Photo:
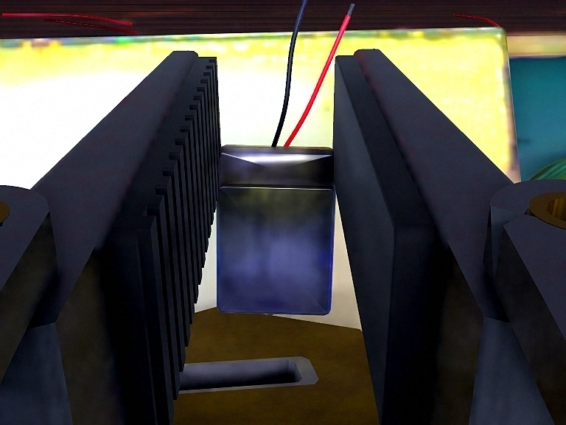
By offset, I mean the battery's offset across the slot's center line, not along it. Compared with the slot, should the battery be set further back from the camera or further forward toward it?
Further forward

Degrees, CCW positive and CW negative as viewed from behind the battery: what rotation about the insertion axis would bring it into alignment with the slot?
11.5°

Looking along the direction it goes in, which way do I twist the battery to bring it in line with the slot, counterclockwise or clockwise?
Twist it 11.5° counterclockwise.

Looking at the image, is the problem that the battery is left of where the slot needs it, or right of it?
It's right of it.

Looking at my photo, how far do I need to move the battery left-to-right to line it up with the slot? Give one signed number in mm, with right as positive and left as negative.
-6.9 mm

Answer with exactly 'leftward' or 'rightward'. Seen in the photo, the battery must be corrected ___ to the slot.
leftward
